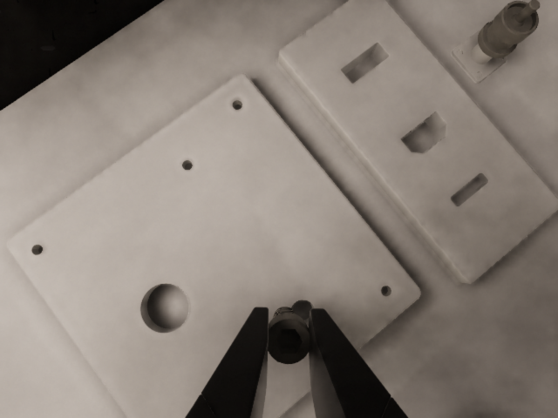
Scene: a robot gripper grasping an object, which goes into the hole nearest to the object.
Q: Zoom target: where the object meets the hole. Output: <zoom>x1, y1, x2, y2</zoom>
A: <zoom>220, 260, 340, 380</zoom>
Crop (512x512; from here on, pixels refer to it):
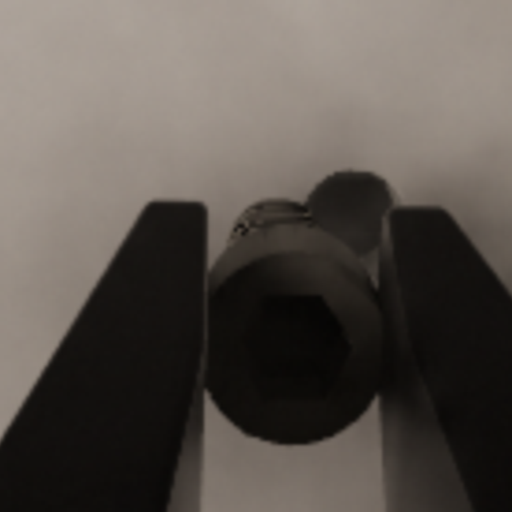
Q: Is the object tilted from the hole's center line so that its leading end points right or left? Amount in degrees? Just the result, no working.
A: Right, 0.4°
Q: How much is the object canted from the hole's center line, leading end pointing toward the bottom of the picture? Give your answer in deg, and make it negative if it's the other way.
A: -4.0
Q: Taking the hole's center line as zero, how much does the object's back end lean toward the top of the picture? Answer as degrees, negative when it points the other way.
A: -4.0
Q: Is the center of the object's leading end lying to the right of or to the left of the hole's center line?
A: Left
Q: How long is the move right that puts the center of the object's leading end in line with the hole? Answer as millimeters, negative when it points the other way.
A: 6.9
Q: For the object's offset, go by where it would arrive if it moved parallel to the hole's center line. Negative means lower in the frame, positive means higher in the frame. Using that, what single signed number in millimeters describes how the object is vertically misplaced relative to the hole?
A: -1.3 mm
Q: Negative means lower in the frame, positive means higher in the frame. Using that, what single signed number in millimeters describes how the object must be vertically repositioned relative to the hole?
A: +1.3 mm
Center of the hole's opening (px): [354, 224]
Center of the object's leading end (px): [275, 246]
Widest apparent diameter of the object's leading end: 100 px
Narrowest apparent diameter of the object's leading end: 97 px
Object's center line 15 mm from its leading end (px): [284, 294]
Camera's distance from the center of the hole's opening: 14.2 cm
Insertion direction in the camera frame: [-0.03, 0.12, 0.99]
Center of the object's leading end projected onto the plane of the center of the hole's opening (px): [273, 240]
